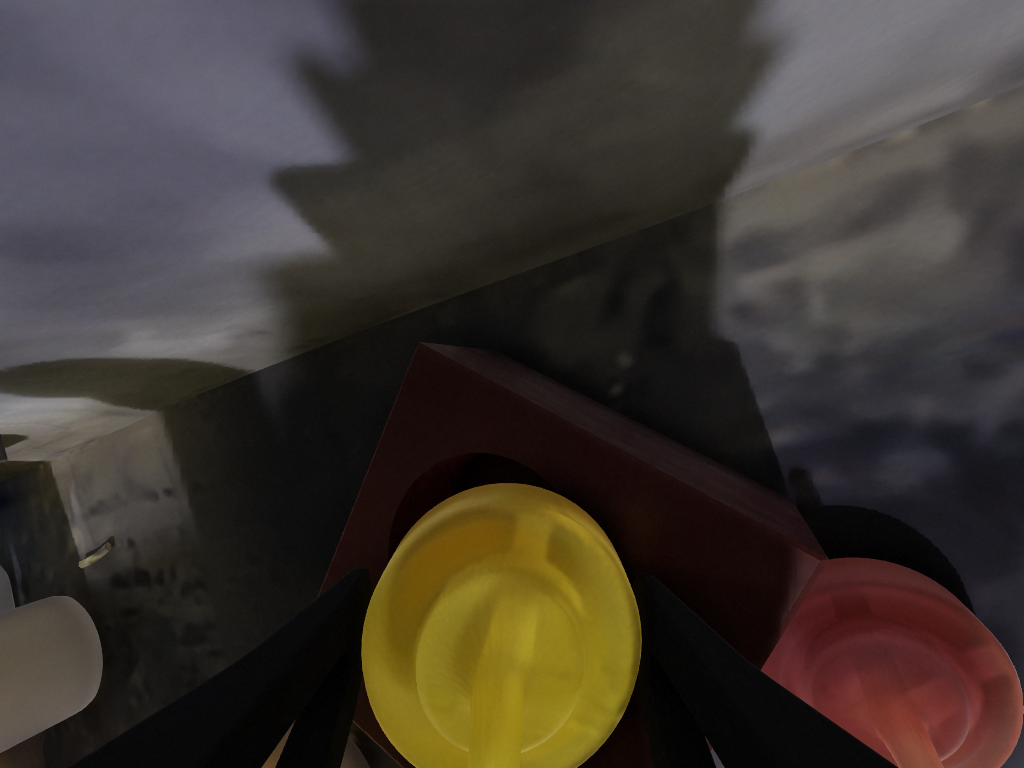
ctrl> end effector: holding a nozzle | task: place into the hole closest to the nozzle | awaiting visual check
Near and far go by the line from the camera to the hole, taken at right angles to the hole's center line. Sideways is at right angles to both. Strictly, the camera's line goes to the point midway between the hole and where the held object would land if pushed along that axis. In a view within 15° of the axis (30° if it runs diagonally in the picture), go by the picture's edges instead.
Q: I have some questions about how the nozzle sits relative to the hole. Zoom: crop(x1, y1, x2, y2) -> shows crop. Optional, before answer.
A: crop(260, 138, 890, 768)
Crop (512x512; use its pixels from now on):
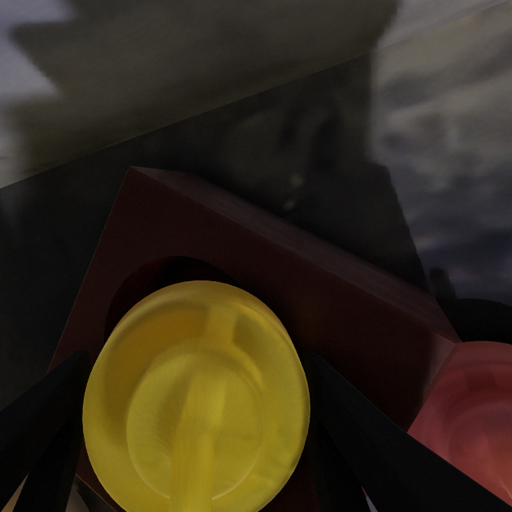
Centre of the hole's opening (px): [179, 350]
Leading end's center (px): [197, 383]
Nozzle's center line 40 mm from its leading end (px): [191, 499]
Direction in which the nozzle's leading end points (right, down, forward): [0.01, -0.02, 1.00]
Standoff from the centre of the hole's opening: 13 mm
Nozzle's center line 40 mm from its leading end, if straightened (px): [105, 484]
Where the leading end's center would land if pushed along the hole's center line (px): [214, 364]

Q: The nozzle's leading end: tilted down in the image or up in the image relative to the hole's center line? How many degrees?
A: Up, 16°

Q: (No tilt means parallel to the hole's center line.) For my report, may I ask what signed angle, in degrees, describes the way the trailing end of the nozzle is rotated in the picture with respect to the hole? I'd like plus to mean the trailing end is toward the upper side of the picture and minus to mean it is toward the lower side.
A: -16°

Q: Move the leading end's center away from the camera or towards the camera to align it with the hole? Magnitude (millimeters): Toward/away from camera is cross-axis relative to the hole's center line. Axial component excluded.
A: Away, 7 mm

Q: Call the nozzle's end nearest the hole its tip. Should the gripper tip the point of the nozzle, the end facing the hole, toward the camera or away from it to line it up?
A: Toward the camera

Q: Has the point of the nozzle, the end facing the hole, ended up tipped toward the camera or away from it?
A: Away from it

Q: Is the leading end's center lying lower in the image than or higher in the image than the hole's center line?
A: Lower
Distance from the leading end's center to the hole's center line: 12 mm
